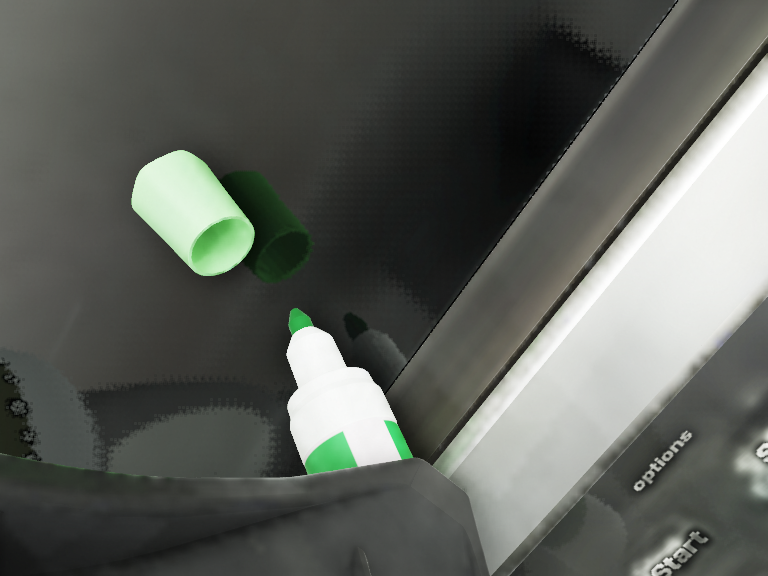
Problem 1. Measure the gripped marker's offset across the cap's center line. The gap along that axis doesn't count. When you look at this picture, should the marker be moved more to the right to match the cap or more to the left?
left
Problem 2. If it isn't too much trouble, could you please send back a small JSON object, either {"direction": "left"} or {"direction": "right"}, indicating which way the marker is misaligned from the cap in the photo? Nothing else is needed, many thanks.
{"direction": "right"}
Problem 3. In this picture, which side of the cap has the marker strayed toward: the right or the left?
It has strayed toward the right.
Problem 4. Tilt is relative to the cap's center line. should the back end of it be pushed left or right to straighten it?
right
